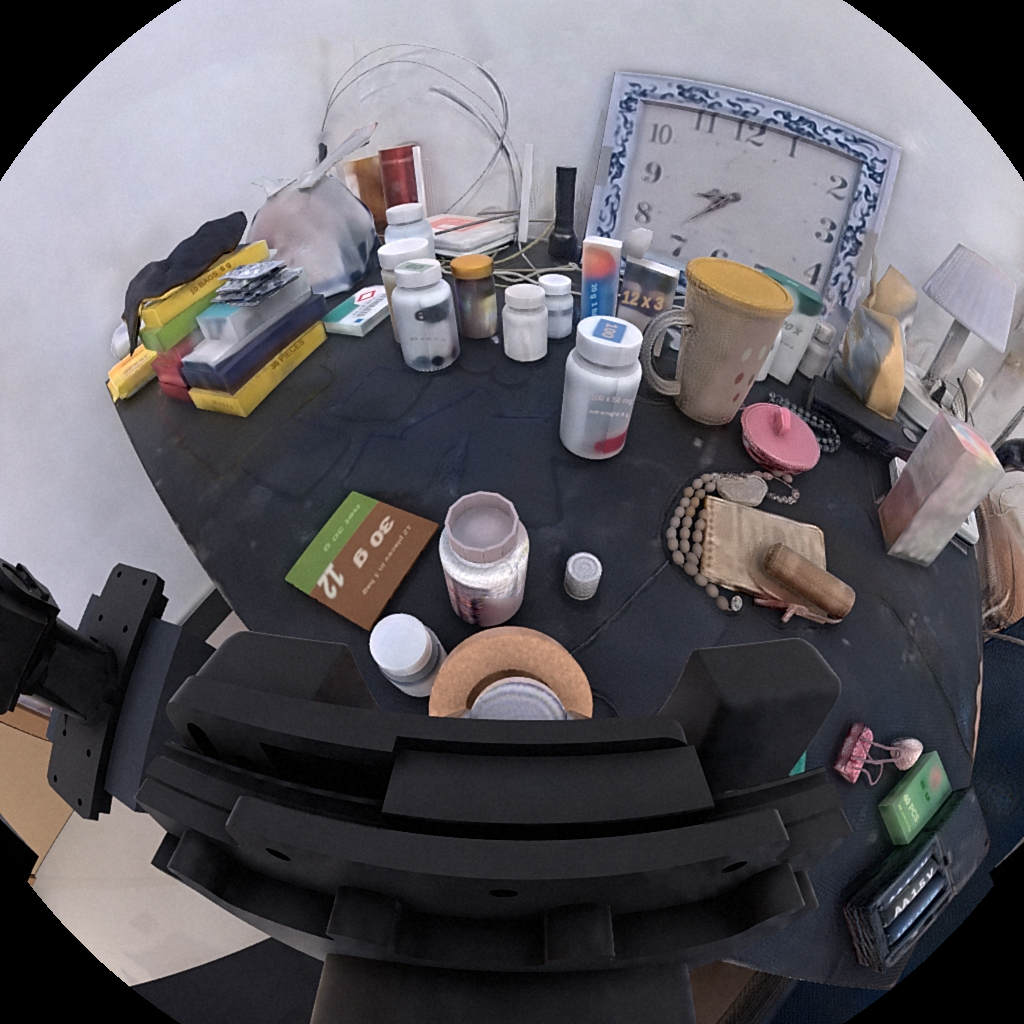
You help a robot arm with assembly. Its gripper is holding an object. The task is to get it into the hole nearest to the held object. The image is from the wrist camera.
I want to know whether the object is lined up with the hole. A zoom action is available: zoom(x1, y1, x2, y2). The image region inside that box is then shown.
zoom(410, 610, 570, 770)
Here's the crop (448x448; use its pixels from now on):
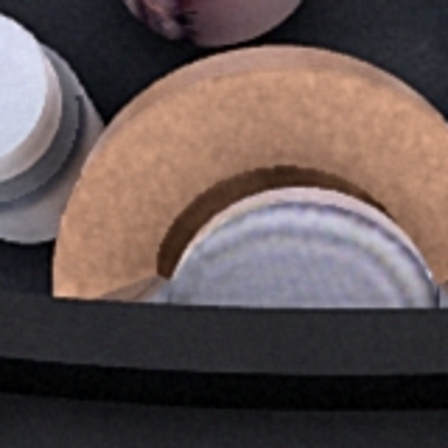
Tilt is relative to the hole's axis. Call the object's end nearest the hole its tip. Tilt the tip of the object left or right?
Left
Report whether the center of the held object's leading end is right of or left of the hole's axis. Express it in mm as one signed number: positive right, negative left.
2
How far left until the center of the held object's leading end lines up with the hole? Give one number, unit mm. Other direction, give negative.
2
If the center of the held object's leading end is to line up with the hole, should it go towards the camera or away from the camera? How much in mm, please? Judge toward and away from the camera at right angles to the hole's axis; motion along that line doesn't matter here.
1 mm towards
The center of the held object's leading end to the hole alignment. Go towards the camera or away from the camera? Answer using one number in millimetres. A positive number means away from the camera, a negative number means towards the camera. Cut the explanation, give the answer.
-1
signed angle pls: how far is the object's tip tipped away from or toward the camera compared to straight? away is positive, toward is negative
+9°
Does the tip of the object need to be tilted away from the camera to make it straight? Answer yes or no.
no
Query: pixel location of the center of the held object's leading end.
[302, 311]
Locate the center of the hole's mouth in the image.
[284, 288]
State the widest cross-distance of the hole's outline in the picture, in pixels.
262
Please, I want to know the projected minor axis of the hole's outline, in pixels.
233
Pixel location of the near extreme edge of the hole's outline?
[263, 166]
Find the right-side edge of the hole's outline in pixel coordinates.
[414, 264]
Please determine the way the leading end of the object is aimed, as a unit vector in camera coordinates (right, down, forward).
[0.03, 0.24, 0.97]
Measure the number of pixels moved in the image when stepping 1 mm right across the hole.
6.8
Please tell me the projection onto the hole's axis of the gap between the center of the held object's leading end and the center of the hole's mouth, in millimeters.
9
